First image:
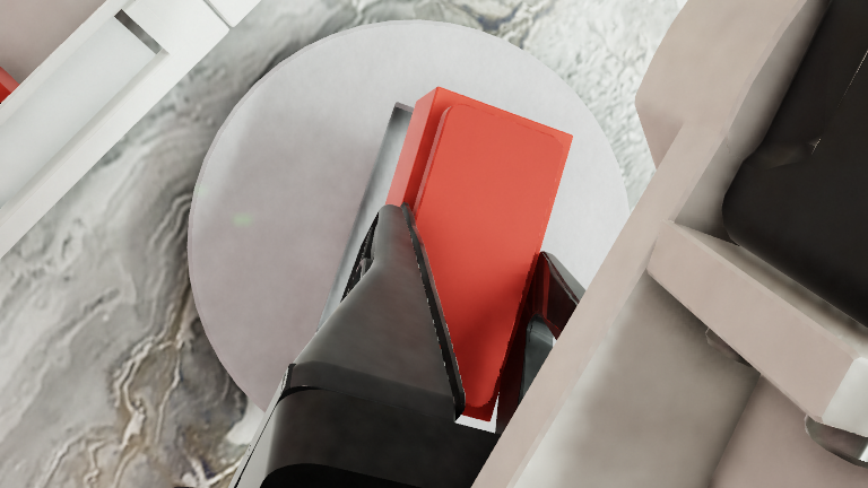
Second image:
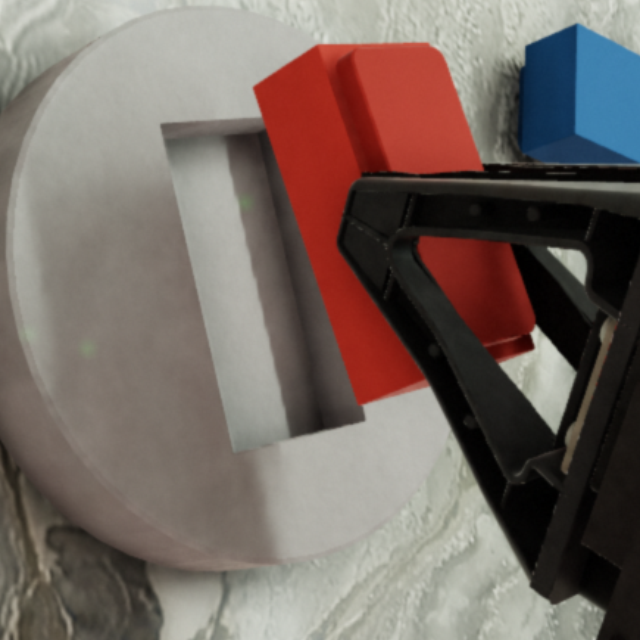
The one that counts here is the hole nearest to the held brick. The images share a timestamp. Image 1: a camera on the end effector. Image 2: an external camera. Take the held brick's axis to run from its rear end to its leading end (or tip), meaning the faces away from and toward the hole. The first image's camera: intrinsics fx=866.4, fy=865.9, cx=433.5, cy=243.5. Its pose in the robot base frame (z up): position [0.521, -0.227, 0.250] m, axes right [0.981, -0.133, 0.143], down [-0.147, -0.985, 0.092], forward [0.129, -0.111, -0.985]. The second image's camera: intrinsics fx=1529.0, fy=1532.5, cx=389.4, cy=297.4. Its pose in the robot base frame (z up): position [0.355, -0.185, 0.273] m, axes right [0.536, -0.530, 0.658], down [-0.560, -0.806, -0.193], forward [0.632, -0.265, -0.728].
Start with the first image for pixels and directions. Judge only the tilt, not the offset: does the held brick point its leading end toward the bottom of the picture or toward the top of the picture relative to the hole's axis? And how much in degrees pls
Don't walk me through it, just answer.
Down, 4.9°
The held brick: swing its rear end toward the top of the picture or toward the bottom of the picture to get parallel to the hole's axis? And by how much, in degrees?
Down, 4.9°
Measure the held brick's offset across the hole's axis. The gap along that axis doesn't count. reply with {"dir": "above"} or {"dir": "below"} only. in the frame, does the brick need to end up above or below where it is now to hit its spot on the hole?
{"dir": "below"}
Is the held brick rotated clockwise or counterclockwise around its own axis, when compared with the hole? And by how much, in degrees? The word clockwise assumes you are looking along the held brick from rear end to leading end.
Counterclockwise, 1.4°
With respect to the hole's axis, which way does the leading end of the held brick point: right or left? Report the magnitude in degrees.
Left, 6.0°
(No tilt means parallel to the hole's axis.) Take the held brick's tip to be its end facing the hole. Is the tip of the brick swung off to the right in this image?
No.
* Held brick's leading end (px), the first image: (441, 254)
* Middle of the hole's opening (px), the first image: (417, 247)
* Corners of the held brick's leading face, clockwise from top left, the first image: (416, 99), (541, 144), (465, 406), (334, 370)
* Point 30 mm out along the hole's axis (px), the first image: (434, 260)
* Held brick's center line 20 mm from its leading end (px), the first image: (465, 255)
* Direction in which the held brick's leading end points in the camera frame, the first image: [-0.24, -0.01, 0.97]
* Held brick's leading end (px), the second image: (361, 235)
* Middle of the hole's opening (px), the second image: (266, 277)
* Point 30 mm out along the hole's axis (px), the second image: (358, 245)
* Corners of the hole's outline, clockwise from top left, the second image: (159, 123), (296, 114), (366, 421), (233, 454)
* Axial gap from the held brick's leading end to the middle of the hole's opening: 30.6 mm
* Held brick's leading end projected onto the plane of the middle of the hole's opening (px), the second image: (268, 267)
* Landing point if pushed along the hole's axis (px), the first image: (423, 242)
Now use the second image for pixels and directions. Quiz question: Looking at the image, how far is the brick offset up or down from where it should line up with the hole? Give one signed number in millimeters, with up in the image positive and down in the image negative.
+1.7 mm
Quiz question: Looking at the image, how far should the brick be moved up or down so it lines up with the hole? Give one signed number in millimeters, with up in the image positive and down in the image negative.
-1.7 mm
